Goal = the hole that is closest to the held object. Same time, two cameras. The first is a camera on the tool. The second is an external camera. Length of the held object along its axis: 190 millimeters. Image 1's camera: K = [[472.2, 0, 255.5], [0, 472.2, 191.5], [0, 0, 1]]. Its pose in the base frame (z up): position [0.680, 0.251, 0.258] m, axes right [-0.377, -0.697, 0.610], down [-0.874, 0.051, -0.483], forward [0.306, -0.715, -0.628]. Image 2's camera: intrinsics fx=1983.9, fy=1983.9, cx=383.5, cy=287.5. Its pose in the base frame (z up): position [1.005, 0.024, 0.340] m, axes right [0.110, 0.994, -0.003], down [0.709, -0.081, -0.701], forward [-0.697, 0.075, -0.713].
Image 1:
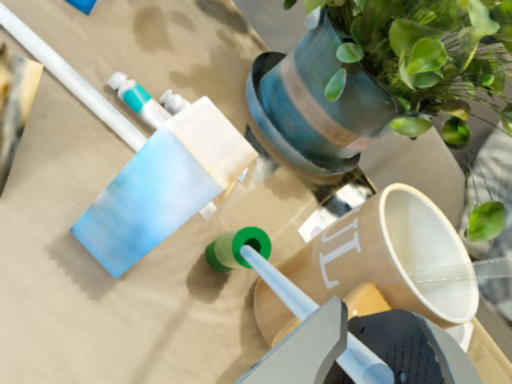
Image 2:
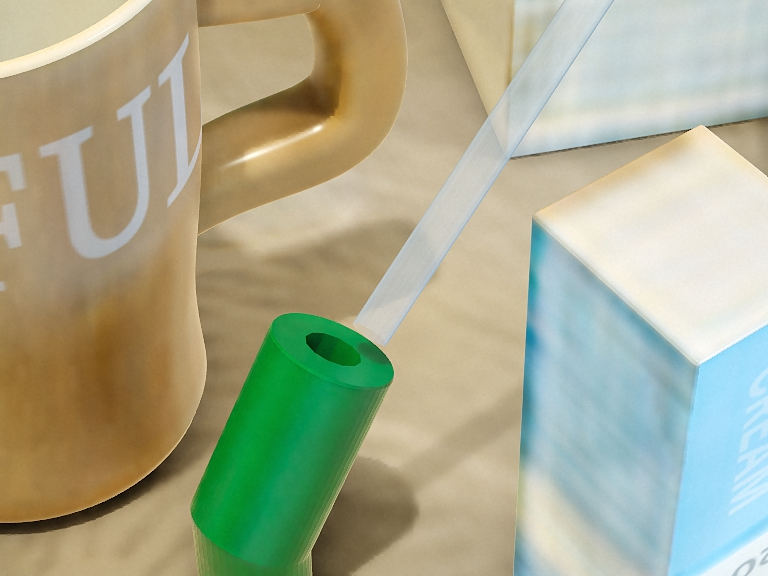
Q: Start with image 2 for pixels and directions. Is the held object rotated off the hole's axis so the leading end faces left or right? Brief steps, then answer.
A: Leading end at (369, 334)
50 mm back along its center line: (509, 121)
If it were straight, that would be at (474, 112)
The difference has a component of 36.7 px right
At about 5.27 px/mm, that's 36.7 / 5.27 = 7.0 mm
Its back end leans asin(7.0 / 50) = 8° that way, so its leading end points left
=> Left

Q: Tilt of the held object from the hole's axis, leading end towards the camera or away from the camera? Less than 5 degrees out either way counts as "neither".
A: Towards

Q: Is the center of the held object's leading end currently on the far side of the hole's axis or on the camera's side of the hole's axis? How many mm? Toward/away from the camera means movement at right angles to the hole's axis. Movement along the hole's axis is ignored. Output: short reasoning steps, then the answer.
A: Image 2: leading end at (369, 334), hole at (333, 349)
Image 1: leading end at (246, 251), hole at (252, 247)
Let g be the gap along the axis, d the offset away from image 2's camera, and s the offset to the right in image 2
s ≈ 5.2 mm
In image 2 it looks 5.7 mm out along the axis: 0.91 g + 0.41 d = 5.7
In image 1 it looks 2.1 mm across the axis (down is positive): 0.98 d - 0.19 s = 2.1
Solving: g = 4.8 mm, d = 3.2 mm
=> Far side, 3.2 mm

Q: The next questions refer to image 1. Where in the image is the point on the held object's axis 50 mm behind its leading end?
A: (261, 265)

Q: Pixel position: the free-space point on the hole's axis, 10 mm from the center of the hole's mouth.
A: (257, 247)

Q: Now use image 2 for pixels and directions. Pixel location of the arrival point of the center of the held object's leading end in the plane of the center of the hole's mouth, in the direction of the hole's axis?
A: (360, 354)

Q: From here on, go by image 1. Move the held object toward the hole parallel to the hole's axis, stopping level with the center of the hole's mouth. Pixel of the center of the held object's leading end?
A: (243, 251)

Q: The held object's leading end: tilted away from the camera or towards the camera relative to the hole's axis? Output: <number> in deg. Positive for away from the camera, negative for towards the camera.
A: 10
